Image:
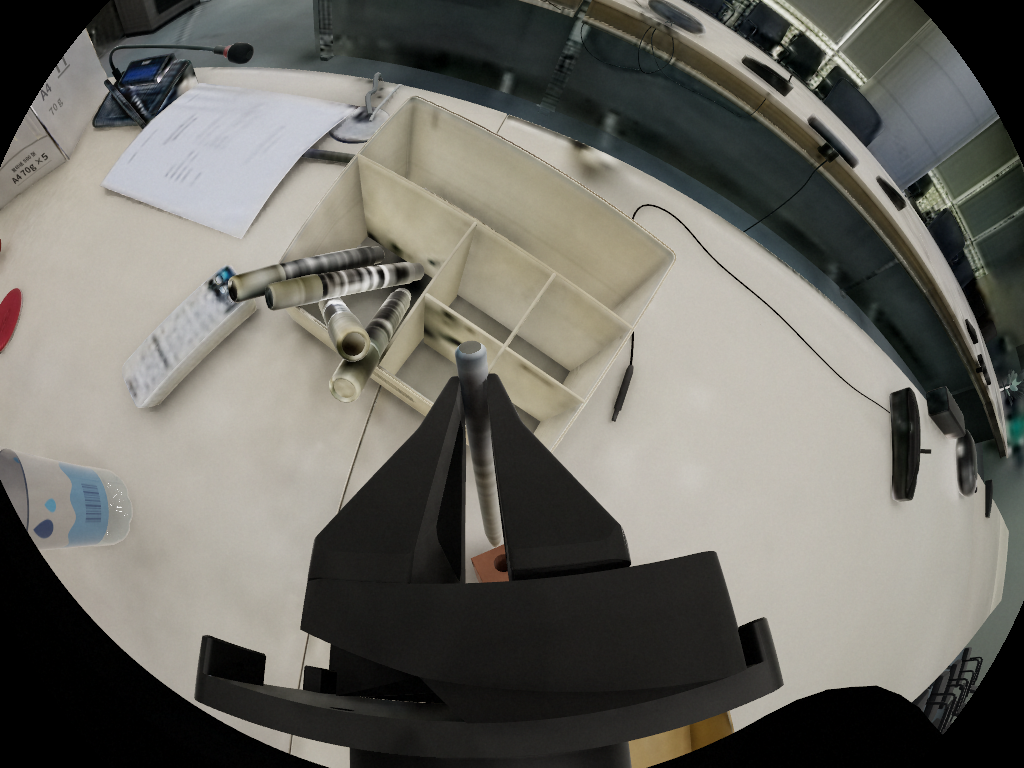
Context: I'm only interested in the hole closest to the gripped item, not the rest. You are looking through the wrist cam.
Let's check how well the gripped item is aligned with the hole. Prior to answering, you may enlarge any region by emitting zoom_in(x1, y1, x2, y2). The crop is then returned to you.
zoom_in(450, 500, 550, 600)
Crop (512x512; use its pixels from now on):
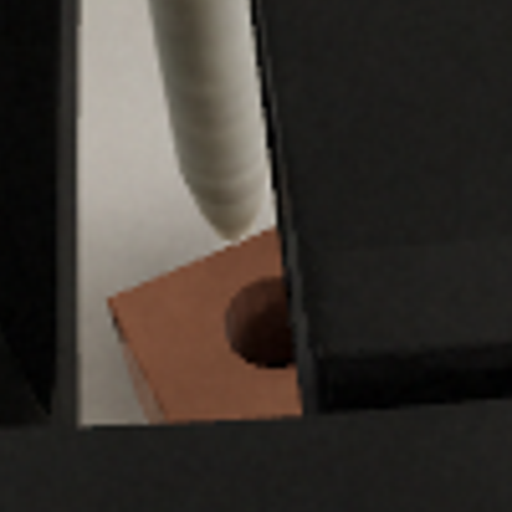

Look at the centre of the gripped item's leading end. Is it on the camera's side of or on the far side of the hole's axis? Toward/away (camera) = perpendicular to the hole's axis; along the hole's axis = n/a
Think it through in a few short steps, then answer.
Leading end at (233, 221), hole at (274, 322)
Gap along the axis ≈ 36.5 mm
Pushed straight in, it lands at (251, 339)
Its miss has a component of 13.2 px towards the camera
Scale that way ≈ 7.12 px/mm
Offset = 13.2 / 7.12 = 1.9 mm
Answer: Camera's side

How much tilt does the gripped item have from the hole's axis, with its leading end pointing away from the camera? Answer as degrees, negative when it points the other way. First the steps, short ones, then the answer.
If it were straight, the gripped item would be seen about 25° from end-on
It's seen about 25° from end-on
Its back end leans 25 - 25 = 0°
Answer: 0

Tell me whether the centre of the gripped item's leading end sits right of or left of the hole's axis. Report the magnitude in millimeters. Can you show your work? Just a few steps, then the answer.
Leading end at (233, 221), hole at (274, 322)
Gap along the axis ≈ 36.5 mm
Pushed straight in, it lands at (251, 339)
Its miss has a component of 24.9 px left
Scale that way ≈ 7.94 px/mm
Offset = 24.9 / 7.94 = 3.1 mm
Answer: Left, 3.1 mm

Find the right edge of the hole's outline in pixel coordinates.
(325, 316)

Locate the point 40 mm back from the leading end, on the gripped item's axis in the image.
(208, 43)

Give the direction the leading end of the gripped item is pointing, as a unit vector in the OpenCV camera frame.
[0.02, 0.75, 0.66]

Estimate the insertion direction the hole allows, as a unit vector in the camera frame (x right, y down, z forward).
[0.03, 0.75, 0.66]

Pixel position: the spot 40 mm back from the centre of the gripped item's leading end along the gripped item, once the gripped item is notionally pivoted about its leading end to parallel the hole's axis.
(206, 44)
